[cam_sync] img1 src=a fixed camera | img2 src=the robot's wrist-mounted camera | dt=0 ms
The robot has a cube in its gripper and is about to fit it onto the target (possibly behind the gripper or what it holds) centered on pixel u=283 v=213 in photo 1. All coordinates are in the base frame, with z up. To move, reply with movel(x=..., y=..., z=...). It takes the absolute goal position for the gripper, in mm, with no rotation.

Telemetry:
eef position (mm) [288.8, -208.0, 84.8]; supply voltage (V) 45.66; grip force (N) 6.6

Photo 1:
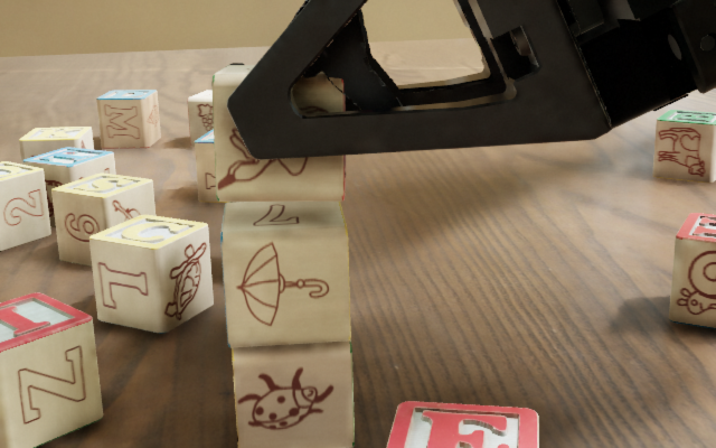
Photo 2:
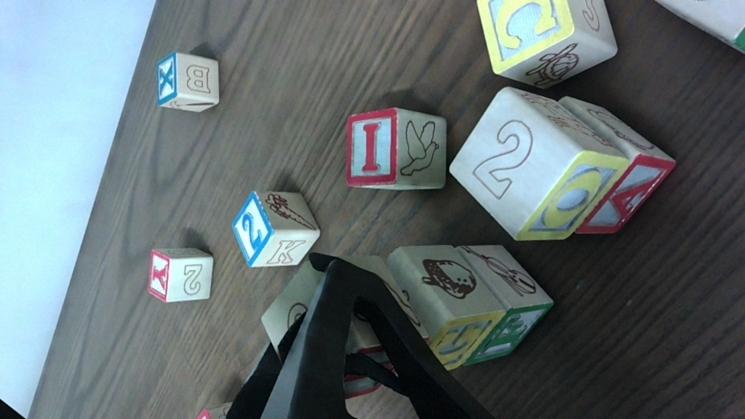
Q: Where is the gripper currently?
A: [288.8, -208.0, 84.8]
